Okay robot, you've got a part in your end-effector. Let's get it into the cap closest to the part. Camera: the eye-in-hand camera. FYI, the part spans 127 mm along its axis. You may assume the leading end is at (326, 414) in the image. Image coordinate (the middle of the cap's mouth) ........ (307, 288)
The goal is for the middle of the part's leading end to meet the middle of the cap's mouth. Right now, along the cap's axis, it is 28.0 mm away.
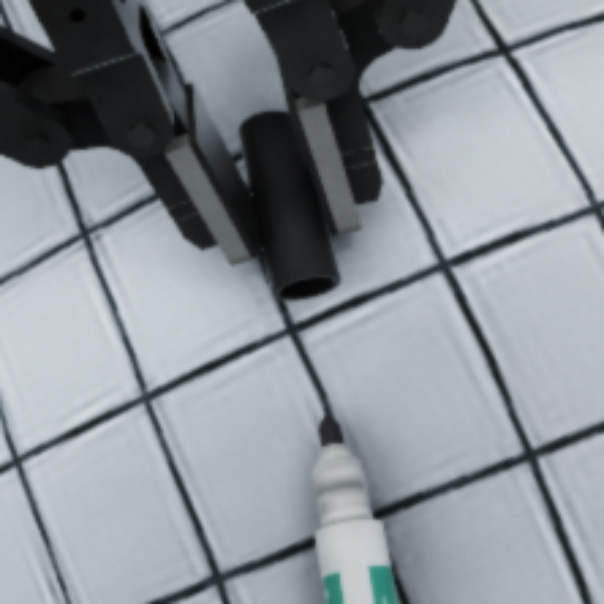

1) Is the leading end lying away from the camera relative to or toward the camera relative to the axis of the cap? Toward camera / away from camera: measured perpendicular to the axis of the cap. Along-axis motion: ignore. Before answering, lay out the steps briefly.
Leading end at (326, 414), cap at (307, 288)
Gap along the axis ≈ 28.0 mm
Pushed straight in, it lands at (299, 297)
Its miss has a component of 6.9 px away from the camera
Scale that way ≈ 1.41 px/mm
Offset = 6.9 / 1.41 = 4.9 mm
Final answer: away
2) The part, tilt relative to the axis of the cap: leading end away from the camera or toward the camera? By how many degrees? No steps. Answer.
away, 8°
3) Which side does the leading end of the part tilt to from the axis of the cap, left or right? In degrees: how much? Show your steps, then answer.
Leading end at (326, 414)
30 mm back along its center line: (351, 546)
If it were straight, that would be at (355, 547)
The difference has a component of 3.3 px left
At about 4.64 px/mm, that's 3.3 / 4.64 = 0.7 mm
Its rear end leans asin(0.7 / 30) = 1° that way, so its leading end points right
Final answer: right, 1°
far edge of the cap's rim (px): (309, 296)
